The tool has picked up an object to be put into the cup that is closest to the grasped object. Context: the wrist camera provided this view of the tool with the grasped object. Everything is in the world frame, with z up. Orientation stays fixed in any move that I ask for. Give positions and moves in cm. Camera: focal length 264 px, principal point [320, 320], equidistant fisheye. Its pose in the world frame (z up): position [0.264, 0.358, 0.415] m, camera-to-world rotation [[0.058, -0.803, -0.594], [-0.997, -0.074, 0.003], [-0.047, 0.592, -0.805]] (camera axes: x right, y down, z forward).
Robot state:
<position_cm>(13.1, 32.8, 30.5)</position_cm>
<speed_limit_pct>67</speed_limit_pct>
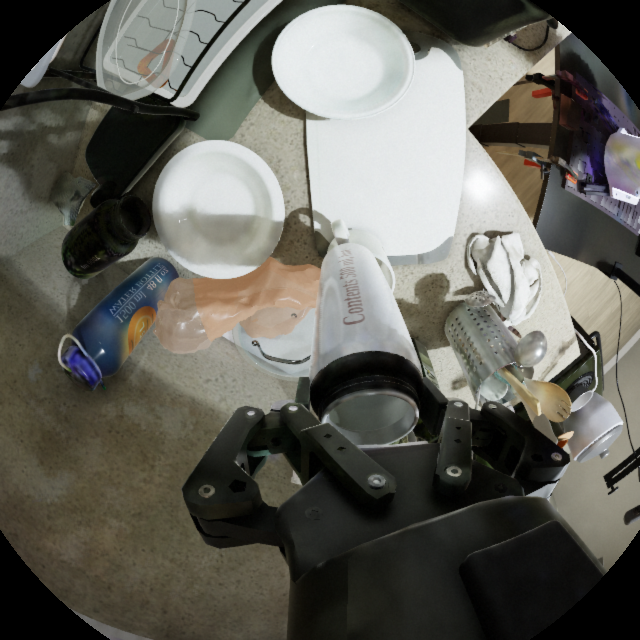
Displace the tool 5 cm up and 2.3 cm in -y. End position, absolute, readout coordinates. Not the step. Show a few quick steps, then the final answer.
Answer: Now at (13.1, 32.8, 30.5)
Move by (0.0, -2.3, 5.0)
x: 13.1 + 0.0 = 13.1
y: 32.8 - 2.3 = 30.5
z: 30.5 + 5.0 = 35.5
=> (13.1, 30.5, 35.5)
